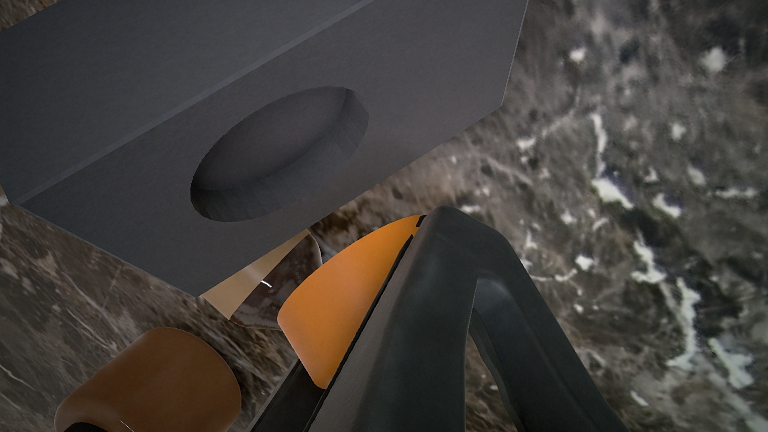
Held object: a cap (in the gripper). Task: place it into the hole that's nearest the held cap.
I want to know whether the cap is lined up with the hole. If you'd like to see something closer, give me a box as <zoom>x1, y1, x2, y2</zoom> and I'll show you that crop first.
<zoom>60, 0, 410, 350</zoom>
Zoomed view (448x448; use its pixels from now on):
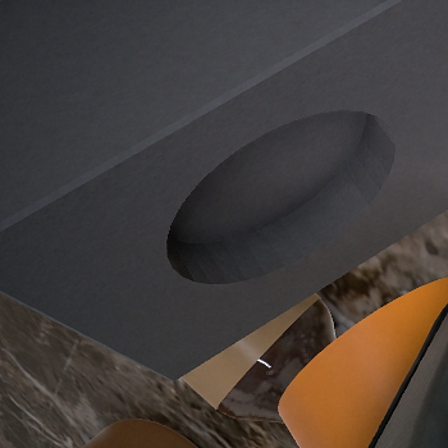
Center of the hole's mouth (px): (288, 205)
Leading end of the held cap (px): (381, 349)
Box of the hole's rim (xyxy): [166, 110, 395, 283]
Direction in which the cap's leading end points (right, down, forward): [-0.56, -0.77, 0.31]
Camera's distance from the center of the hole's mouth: 10.7 cm
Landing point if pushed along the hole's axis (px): (295, 218)
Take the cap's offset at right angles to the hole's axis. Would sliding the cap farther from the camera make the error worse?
Yes
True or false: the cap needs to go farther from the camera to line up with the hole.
False
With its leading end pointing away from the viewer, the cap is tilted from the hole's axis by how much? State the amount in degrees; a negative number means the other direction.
0
